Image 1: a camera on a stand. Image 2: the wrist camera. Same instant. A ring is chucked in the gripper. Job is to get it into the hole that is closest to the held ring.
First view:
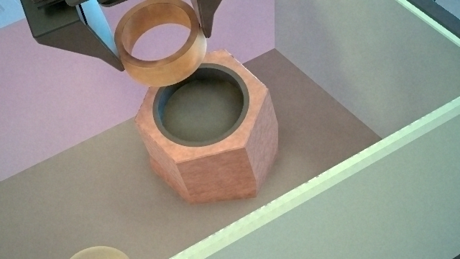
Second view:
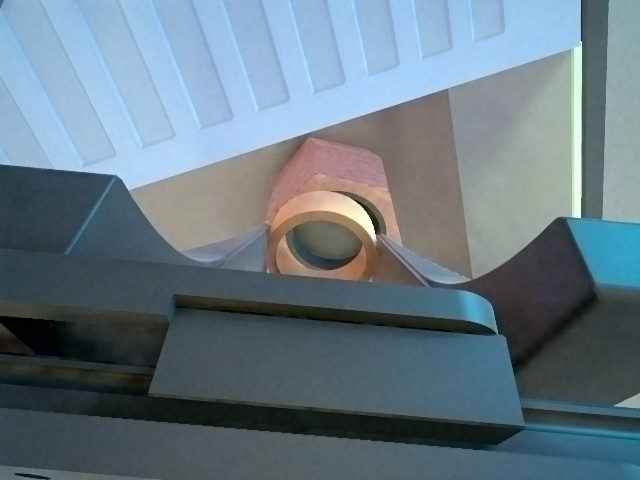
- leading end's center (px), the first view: [164, 51]
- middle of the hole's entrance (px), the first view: [200, 104]
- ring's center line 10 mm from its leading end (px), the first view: [159, 38]
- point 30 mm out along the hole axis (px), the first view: [188, 69]
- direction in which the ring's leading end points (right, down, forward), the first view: [0.21, 0.53, 0.82]
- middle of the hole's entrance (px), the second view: [335, 235]
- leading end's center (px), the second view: [322, 237]
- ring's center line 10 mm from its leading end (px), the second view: [321, 251]
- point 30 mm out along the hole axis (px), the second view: [336, 276]
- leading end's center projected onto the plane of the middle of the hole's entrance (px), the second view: [323, 203]
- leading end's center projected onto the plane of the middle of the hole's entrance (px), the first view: [176, 82]

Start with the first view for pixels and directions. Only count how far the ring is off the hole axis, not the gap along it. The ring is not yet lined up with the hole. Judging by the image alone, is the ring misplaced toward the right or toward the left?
Toward the left

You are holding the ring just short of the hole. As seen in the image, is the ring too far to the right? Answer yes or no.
No

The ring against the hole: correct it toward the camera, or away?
toward the camera

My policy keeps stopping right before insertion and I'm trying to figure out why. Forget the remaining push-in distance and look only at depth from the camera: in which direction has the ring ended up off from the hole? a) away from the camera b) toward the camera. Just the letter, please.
a

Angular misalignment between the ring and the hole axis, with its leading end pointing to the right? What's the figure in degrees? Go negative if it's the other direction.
+1

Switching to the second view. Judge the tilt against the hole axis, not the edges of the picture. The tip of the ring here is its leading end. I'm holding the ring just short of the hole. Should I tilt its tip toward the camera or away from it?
Toward the camera.

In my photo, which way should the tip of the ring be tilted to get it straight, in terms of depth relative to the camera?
Toward the camera
